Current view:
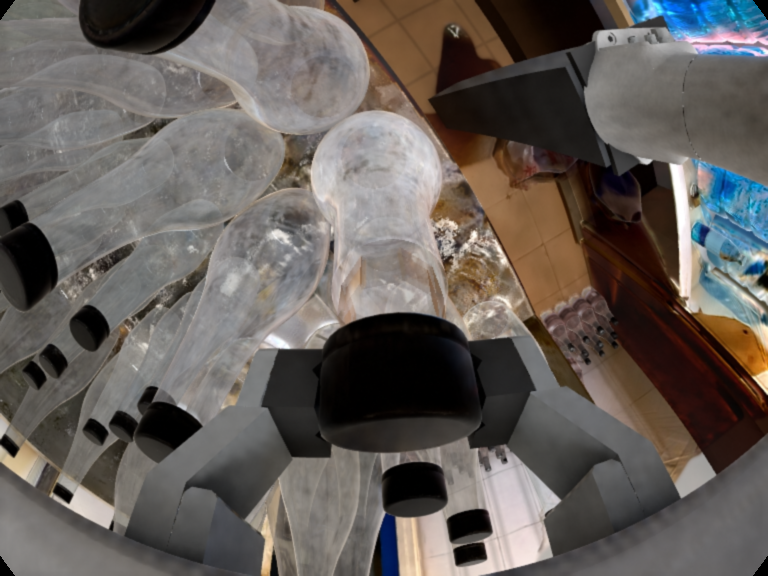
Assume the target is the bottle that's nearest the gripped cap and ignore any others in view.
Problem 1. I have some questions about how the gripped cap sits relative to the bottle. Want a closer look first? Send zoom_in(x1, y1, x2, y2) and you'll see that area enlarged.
zoom_in(250, 230, 550, 530)
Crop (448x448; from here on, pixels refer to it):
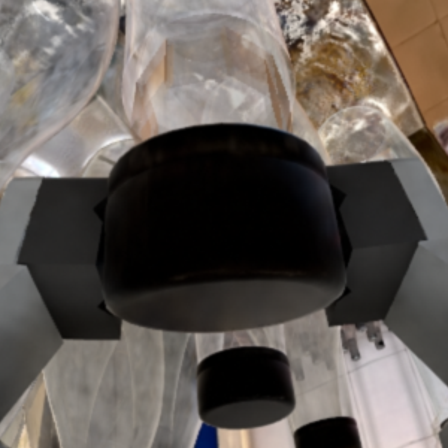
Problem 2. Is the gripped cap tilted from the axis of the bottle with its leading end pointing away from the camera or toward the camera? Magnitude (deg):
Toward, 19.2°
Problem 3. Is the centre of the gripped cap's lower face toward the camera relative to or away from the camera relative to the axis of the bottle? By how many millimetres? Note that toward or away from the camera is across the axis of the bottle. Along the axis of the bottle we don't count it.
Away, 3 mm
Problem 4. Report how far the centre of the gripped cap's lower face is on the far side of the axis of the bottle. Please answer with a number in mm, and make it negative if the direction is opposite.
3
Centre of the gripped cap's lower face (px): [217, 186]
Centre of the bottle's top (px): [214, 140]
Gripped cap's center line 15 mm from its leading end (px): [224, 290]
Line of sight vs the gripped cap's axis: 61.2°
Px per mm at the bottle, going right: 6.9
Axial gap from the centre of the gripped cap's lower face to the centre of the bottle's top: 7 mm
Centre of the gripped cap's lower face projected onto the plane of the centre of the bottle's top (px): [214, 157]
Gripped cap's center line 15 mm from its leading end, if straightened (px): [226, 271]
